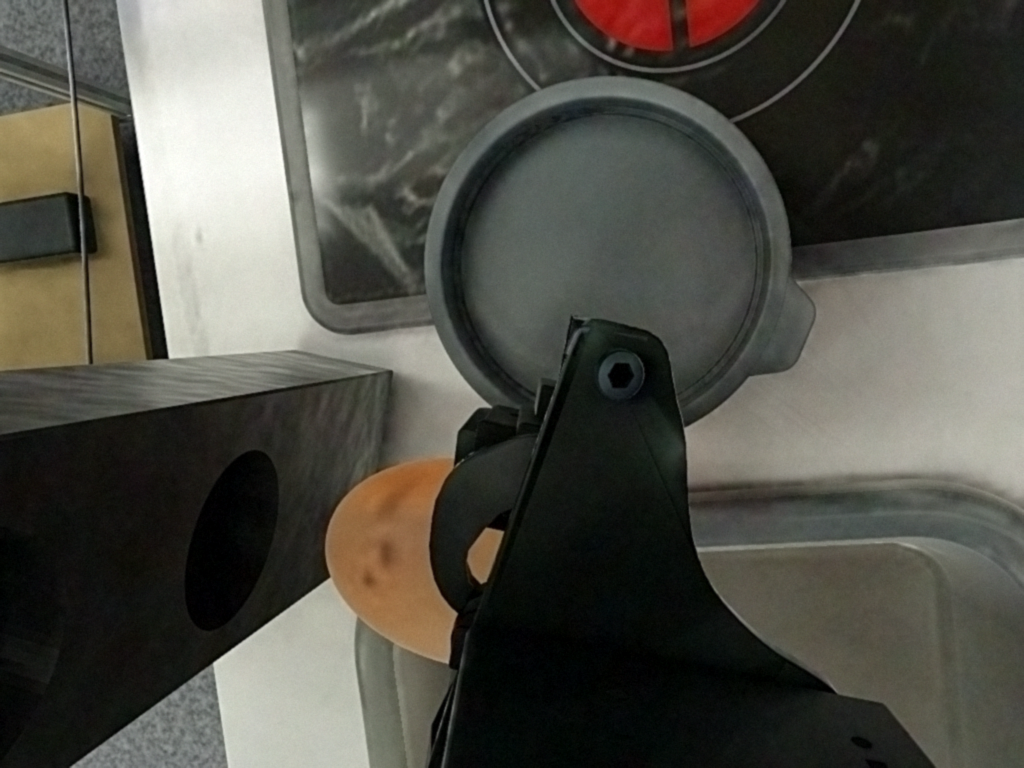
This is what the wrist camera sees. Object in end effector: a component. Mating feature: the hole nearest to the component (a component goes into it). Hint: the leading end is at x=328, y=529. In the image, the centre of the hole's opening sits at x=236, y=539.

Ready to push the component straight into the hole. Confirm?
No. Tilt the component's rear end 13° to the near side, pivoting on its leading end. Move the component 5.6 mm toward the bottom of the picture. Then guide it straight in.
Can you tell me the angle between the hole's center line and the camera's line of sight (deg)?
64°
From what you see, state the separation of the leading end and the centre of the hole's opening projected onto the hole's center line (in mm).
16.5 mm
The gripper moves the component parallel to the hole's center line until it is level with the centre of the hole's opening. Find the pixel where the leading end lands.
x=245, y=509
